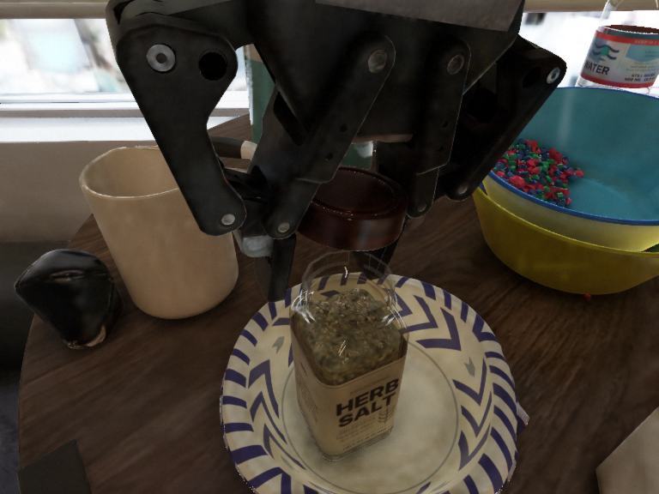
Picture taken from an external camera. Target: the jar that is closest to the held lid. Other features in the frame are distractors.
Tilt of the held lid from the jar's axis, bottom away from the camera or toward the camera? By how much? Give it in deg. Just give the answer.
5.0 degrees toward
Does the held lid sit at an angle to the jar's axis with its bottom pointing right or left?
left
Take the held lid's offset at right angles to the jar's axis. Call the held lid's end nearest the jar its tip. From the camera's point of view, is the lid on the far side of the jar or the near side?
The far side
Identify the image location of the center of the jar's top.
[348, 279]
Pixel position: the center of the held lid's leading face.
[345, 218]
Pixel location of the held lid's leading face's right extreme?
[401, 226]
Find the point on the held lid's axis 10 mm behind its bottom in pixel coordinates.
[349, 194]
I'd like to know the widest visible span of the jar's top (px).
93
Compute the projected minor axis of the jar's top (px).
64
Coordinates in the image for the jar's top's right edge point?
[395, 281]
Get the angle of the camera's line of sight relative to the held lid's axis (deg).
60.3
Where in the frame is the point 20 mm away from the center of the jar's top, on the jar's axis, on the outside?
[350, 239]
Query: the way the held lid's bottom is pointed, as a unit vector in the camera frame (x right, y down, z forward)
[-0.12, 0.82, 0.56]
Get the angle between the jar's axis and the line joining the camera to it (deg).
46.4
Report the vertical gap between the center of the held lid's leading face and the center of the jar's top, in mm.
24.3
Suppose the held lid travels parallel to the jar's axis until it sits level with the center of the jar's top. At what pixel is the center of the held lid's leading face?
[343, 266]
